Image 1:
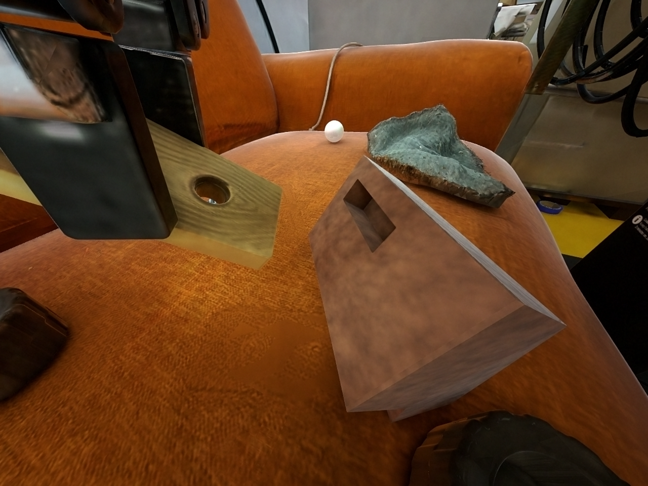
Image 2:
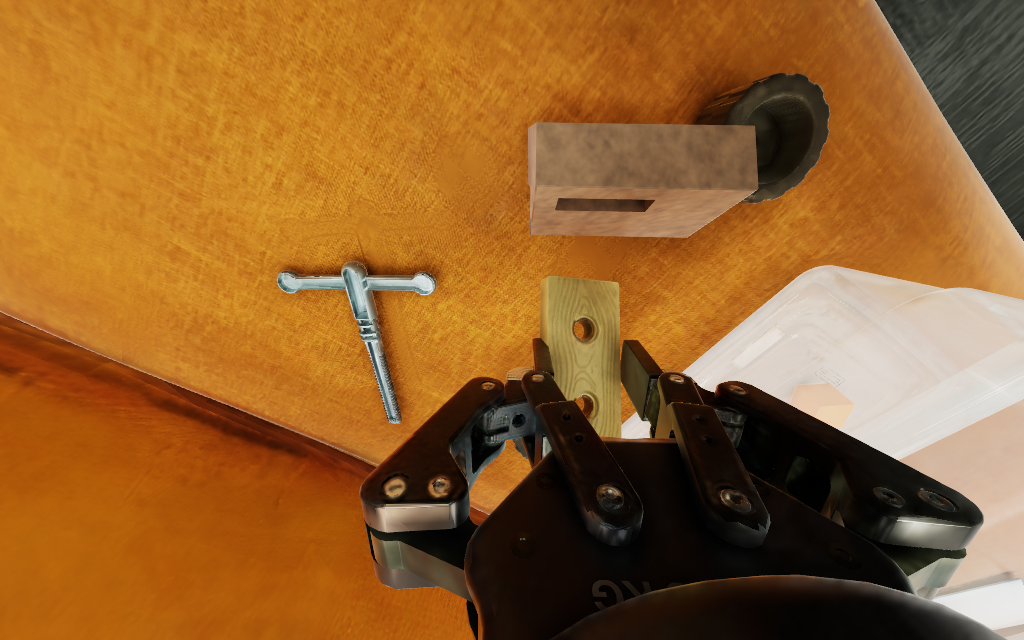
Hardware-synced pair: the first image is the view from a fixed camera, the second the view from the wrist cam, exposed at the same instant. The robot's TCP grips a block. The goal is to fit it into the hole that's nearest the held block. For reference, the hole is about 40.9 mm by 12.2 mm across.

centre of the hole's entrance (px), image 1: [363, 210]
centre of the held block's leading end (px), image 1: [273, 225]
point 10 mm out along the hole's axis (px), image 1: [345, 200]
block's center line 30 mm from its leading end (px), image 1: [194, 193]
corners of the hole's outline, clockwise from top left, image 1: [357, 178], [396, 227], [372, 253], [342, 199]
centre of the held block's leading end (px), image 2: [579, 280]
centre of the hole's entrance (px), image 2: [603, 205]
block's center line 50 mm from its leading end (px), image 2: [580, 381]
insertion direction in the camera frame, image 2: [0.02, -0.99, 0.10]
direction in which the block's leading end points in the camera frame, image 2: [0.02, -0.99, 0.12]
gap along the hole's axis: 28.1 mm
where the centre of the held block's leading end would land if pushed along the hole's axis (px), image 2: [580, 227]
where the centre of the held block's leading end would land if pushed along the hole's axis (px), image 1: [327, 246]
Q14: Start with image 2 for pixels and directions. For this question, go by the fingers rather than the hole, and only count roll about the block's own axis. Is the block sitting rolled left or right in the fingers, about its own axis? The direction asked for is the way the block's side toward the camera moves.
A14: right
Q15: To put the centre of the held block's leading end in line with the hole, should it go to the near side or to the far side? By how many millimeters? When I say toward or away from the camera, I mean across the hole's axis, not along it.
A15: near side, 24.0 mm
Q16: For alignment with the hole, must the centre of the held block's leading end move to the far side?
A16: no
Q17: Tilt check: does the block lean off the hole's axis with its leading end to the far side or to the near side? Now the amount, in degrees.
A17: far side, 1 degree
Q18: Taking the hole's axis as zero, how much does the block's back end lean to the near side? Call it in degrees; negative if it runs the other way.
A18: 1
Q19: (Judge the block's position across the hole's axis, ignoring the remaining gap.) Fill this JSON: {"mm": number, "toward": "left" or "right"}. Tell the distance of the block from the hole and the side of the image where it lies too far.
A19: {"mm": 10.7, "toward": "left"}
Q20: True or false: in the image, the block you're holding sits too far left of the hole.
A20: True
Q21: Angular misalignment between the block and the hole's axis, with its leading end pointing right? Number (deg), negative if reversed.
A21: 0
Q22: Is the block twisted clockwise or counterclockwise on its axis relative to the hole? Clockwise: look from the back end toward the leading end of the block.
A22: clockwise
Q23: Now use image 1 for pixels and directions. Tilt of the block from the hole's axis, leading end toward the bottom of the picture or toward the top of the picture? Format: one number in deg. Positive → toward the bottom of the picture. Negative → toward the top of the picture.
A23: 1
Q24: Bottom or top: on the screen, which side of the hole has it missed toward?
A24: bottom
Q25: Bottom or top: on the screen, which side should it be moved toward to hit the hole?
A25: top
